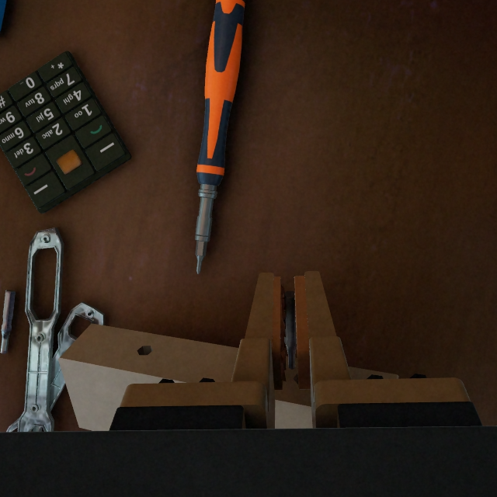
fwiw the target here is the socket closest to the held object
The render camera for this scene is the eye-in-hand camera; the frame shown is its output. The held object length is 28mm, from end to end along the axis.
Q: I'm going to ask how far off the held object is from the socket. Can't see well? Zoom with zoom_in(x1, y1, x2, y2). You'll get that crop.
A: zoom_in(230, 260, 370, 400)
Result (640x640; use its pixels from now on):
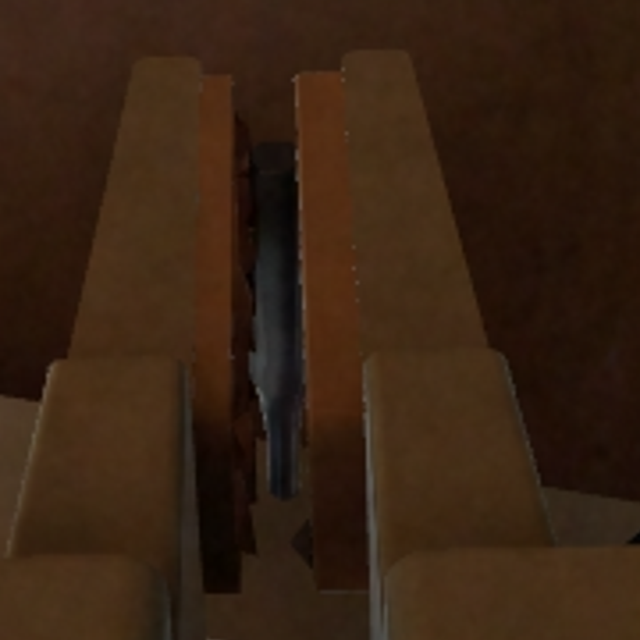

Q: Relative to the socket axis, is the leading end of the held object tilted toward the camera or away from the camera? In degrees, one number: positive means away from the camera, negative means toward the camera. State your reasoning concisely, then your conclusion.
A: Leading end at (284, 492)
20 mm back along its center line: (278, 257)
If it were straight, that would be at (275, 259)
The difference has a component of 2.0 px away from the camera
At about 9.17 px/mm, that's 2.0 / 9.17 = 0.2 mm
Its rear end leans asin(0.2 / 20) = 1° that way, so its leading end points toward the camera
So: -1

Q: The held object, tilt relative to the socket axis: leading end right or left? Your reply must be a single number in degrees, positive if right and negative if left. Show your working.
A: Leading end at (284, 492)
20 mm back along its center line: (278, 257)
If it were straight, that would be at (275, 259)
The difference has a component of 2.3 px right
At about 15.32 px/mm, that's 2.3 / 15.32 = 0.2 mm
Its rear end leans asin(0.2 / 20) = 1° that way, so its leading end points left
So: -1

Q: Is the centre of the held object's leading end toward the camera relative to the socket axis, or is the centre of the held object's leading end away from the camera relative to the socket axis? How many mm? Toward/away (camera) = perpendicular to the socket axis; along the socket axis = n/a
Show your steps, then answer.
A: Leading end at (284, 492), socket at (330, 542)
Gap along the axis ≈ 2.8 mm
Pushed straight in, it lands at (285, 524)
Its miss has a component of 18.9 px away from the camera
Scale that way ≈ 10.02 px/mm
Offset = 18.9 / 10.02 = 1.9 mm
So: away, 1.9 mm

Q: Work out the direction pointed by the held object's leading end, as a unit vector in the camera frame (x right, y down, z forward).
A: [0.06, 0.88, 0.48]

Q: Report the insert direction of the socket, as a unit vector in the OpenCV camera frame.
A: [0.07, 0.87, 0.49]

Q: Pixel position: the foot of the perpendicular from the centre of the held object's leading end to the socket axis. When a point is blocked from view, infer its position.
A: (329, 511)
